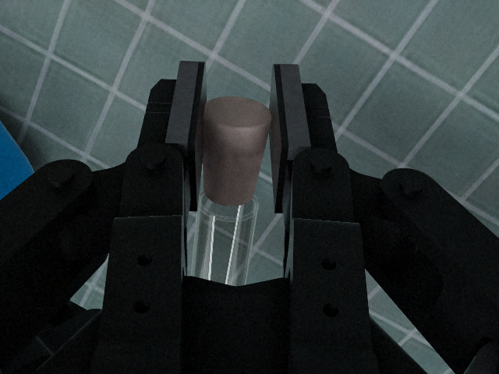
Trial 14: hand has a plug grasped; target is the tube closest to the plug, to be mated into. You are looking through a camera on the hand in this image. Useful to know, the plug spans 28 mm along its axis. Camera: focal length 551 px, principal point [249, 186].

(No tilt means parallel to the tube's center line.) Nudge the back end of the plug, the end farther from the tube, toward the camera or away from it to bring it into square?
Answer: Away from it
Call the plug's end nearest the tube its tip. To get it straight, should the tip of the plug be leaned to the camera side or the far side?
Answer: Lean it 2.8° to the camera side.
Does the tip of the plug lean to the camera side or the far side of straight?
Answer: It leans to the far side, by 2.8°.
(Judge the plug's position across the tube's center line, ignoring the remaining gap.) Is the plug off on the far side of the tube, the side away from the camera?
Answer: No
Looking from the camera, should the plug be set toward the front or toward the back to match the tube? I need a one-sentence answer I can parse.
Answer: It should be set toward the back.
